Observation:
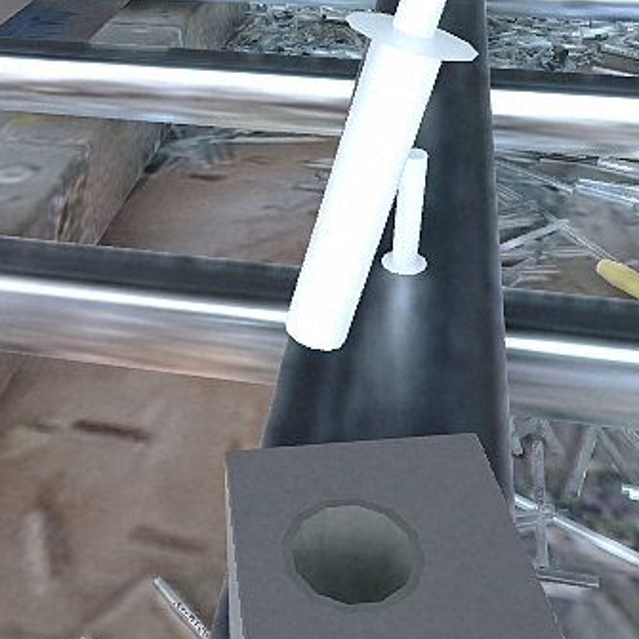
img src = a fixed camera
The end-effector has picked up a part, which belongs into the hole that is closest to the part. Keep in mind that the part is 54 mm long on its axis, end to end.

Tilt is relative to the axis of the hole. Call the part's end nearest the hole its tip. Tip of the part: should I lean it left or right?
Right.

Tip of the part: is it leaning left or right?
Left.

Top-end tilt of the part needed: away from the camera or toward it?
The top end needs tilting 5° toward the camera.

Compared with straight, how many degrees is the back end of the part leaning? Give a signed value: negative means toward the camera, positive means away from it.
+5°

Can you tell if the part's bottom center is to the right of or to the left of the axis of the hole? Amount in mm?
Left, 4.1 mm

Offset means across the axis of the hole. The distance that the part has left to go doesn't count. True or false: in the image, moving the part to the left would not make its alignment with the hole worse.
False

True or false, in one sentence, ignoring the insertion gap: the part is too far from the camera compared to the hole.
True, it is too far from the camera.

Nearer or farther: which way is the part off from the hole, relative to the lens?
Farther
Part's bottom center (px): (315, 331)
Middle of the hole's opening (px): (352, 552)
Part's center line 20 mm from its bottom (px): (392, 93)
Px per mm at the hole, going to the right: 11.1
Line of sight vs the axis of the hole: 40 degrees
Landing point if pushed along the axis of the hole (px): (307, 540)
